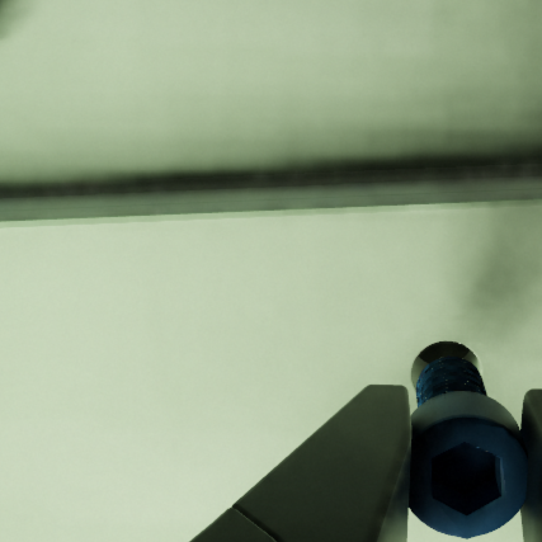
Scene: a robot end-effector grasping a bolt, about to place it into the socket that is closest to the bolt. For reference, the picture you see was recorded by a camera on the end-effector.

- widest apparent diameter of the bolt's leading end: 68 px
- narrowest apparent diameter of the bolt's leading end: 64 px

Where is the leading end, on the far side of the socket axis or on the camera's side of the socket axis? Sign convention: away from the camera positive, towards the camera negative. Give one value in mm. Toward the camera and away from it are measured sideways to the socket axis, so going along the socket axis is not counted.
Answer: -2.4

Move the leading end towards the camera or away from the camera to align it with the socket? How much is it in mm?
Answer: 2.4 mm away
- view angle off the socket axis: 22°
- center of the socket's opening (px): (446,374)

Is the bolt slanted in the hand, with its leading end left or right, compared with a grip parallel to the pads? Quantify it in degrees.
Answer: 1° right
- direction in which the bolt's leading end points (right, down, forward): [0.01, -0.27, 0.96]
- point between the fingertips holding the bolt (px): (451,437)
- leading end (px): (449,387)
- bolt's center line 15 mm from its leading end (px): (456,430)

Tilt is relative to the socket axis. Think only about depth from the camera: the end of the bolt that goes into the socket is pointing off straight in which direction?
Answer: Away from the camera

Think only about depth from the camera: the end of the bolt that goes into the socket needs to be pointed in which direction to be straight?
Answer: Toward the camera
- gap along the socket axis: 10.0 mm
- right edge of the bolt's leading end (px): (483,382)
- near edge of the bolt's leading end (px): (445,354)
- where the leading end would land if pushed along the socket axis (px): (445,356)
